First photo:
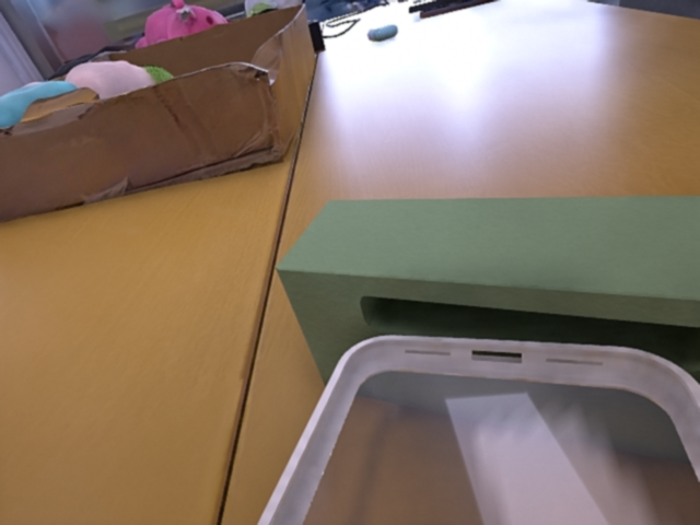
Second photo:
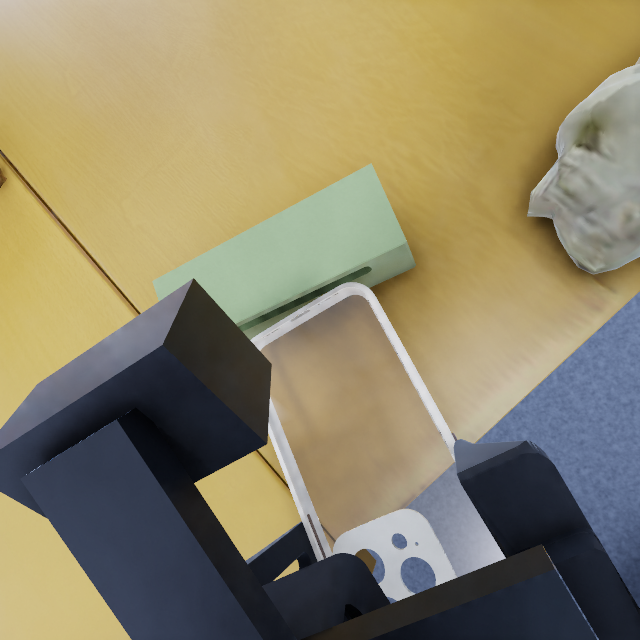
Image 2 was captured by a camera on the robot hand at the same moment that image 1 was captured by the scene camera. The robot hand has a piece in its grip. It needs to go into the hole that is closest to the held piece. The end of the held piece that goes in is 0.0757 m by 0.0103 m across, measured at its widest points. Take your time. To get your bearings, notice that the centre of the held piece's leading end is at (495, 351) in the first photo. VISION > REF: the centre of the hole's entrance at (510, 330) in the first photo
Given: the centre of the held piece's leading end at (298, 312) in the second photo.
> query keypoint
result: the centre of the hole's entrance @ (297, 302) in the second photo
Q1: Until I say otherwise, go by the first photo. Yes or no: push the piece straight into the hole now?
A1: No. Tilt the piece's tail end 5 degrees left and 11 degrees away from the camera, pivoting on its leading end. Shift the piece 2.5 mm right and 4.3 mm toward the camera. Then slide it straight in.
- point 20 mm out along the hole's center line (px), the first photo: (500, 398)
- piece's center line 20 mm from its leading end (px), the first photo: (494, 412)
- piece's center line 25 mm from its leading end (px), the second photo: (318, 355)
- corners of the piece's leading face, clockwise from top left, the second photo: (245, 340), (346, 278), (352, 283), (254, 343)
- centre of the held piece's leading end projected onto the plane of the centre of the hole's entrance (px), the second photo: (295, 305)
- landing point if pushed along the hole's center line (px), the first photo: (497, 339)
